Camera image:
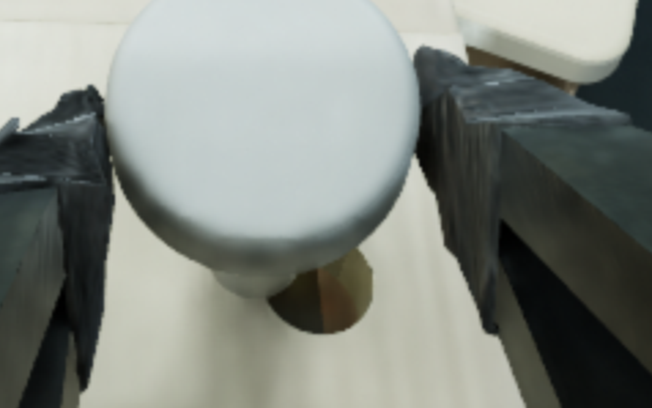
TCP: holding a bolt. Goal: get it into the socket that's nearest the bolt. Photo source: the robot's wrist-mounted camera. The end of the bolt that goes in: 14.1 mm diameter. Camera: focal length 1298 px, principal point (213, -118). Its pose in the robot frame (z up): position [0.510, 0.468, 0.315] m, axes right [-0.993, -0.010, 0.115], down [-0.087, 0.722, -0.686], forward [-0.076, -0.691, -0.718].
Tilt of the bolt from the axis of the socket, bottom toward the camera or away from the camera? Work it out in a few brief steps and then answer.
If it were straight, the bolt would be seen about 29° from end-on
It's seen about 17° from end-on
Its back end leans 29 - 17 = 12° toward the camera, so its bottom points away from the camera
So: away
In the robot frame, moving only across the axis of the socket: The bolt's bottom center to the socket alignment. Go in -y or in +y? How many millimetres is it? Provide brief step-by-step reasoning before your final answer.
Move right ≈ 9.6 mm, along [-0.95, 0.31, 0.00]
Move away from the camera ≈ 1.0 mm, along [-0.31, -0.95, 0.00]
y: 9.6 × 0.31 + 1.0 × -0.95 = 2.0 mm
So: +y, 2.0 mm
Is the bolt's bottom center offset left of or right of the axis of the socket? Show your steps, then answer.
Bottom at (254, 250), socket at (317, 279)
Gap along the axis ≈ 3.3 mm
Pushed straight in, it lands at (251, 261)
Its miss has a component of 68.0 px left
Scale that way ≈ 7.07 px/mm
Offset = 68.0 / 7.07 = 9.6 mm
So: left
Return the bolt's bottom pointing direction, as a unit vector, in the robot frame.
[-0.12, -0.19, -0.97]
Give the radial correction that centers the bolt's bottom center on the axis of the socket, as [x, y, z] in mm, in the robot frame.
[-9.5, 2.0, 0.0]
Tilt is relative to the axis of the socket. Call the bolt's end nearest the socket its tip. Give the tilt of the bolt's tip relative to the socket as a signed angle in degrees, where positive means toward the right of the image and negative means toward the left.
+3°
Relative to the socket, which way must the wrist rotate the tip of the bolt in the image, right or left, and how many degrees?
Left, 3 degrees
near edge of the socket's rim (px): (301, 330)
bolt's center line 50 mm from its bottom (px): (261, 111)
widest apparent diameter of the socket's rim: 117 px
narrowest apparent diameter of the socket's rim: 103 px
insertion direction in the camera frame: [-0.11, 0.69, 0.72]
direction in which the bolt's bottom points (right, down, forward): [0.01, 0.54, 0.84]
